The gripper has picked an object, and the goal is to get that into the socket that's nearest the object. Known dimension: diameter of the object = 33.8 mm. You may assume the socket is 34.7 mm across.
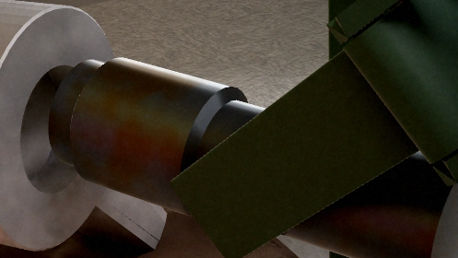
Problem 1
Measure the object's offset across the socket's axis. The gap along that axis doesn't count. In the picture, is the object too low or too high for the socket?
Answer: It's too high in the picture.

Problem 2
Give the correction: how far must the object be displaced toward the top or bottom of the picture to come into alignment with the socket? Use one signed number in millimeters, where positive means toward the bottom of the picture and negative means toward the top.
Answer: +5.9 mm

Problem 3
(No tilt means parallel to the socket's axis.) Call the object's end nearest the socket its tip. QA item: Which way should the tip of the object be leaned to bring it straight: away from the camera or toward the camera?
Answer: The tip should be leaned 3° toward the camera.

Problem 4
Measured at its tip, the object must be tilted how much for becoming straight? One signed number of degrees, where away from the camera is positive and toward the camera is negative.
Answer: -3°

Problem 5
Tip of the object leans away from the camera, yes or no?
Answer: Yes

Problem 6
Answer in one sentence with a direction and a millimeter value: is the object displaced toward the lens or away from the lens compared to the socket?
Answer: It is displaced 2.9 mm away from the lens.

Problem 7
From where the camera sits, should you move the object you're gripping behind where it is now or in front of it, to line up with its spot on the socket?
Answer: In front

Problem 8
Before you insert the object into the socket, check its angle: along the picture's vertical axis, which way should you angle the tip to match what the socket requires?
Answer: Down

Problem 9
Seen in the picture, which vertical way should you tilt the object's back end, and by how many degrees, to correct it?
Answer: Up, 7°
